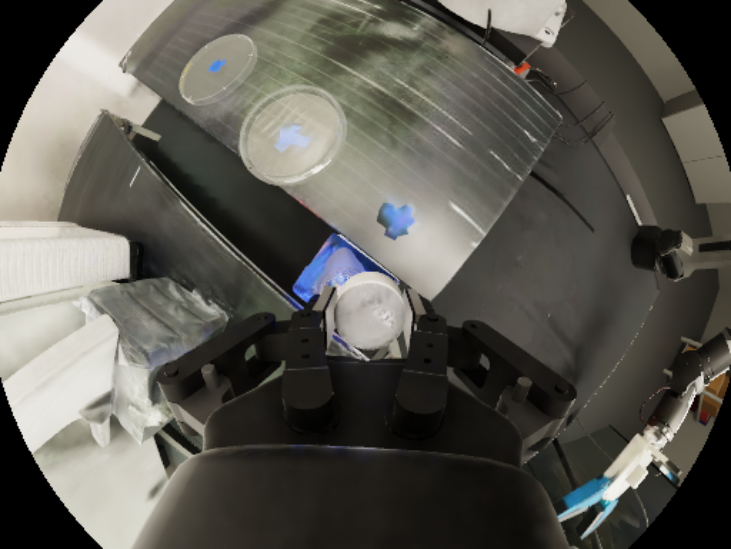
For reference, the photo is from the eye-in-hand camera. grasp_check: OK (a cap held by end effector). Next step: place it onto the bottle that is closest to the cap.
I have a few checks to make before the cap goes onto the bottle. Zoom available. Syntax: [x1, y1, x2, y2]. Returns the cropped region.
[300, 210, 480, 390]
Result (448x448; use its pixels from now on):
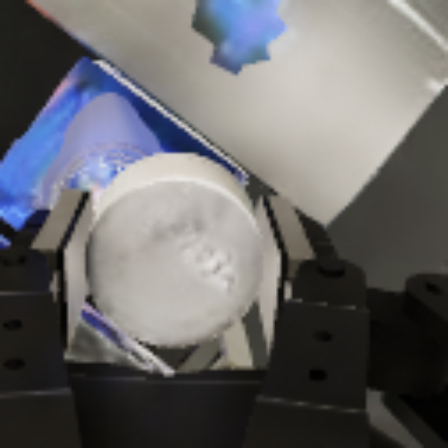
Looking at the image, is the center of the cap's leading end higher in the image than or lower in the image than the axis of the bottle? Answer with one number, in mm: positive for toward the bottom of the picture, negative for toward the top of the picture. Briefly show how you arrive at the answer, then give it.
Leading end at [174, 233], bottle at [104, 221]
Gap along the axis ≈ 23.4 mm
Pushed straight on, it lands at [175, 214]
Its miss has a component of 7.4 px toward the top of the picture
Scale that way ≈ 3.46 px/mm
Offset = 7.4 / 3.46 = 2.1 mm
So: -2.1
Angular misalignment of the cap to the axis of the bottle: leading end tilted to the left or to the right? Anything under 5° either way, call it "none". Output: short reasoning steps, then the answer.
Leading end at [174, 233]
20 mm back along its center line: [174, 262]
If it were straight, that would be at [174, 254]
The difference has a component of 0.6 px to the right
At about 4.61 px/mm, that's 0.6 / 4.61 = 0.1 mm
Its rear end leans asin(0.1 / 20) = 0° that way
So: none
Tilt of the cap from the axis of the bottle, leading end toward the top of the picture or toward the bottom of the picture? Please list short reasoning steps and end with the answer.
Leading end at [174, 233]
20 mm back along its center line: [174, 262]
If it were straight, that would be at [174, 254]
The difference has a component of 7.6 px toward the bottom of the picture
At about 4.43 px/mm, that's 7.6 / 4.43 = 1.7 mm
Its rear end leans asin(1.7 / 20) = 5° that way, so its leading end points toward the top of the picture
So: up
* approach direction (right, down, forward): [0.03, -0.12, 0.99]
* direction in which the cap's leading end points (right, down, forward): [0.02, -0.20, 0.98]
